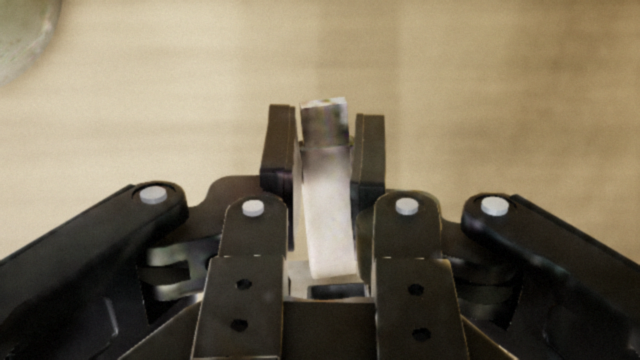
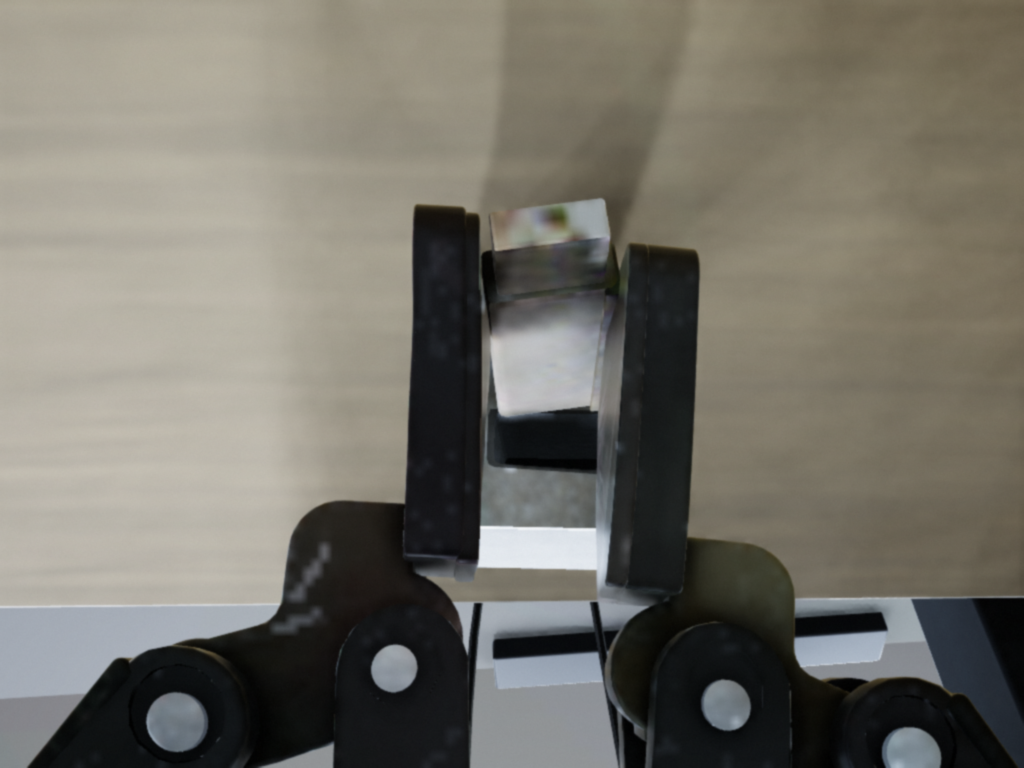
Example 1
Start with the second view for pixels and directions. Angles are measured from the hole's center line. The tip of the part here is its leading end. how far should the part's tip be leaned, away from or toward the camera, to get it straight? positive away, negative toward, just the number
+2°

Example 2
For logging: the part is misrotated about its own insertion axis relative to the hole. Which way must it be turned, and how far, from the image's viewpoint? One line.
clockwise 9 degrees

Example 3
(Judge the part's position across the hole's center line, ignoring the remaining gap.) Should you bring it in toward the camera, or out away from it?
In toward the camera

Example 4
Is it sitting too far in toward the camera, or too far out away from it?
Too far out away from it

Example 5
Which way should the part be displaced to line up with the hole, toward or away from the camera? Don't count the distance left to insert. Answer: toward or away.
toward

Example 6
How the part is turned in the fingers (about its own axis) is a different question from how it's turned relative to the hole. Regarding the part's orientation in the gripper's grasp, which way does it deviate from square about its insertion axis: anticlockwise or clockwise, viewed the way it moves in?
Anticlockwise

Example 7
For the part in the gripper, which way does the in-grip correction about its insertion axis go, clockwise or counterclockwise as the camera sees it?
clockwise

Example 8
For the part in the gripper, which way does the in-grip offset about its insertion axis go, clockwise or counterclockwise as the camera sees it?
counterclockwise
